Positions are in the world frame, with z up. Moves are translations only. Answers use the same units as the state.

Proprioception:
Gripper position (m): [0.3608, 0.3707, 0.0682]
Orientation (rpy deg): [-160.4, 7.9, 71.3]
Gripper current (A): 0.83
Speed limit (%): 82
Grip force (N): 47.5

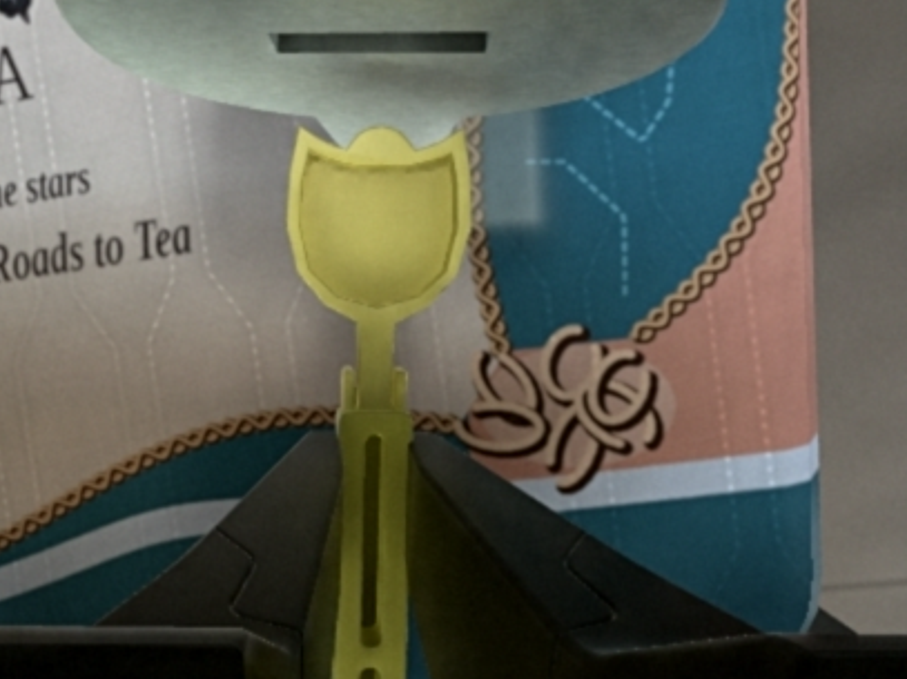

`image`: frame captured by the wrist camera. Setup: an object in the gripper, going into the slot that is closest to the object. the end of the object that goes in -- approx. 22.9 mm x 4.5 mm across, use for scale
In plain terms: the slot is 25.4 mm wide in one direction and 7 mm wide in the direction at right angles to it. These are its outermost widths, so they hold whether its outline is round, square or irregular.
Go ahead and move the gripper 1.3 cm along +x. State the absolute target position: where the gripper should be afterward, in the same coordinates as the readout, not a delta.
[0.3738, 0.3707, 0.0682]
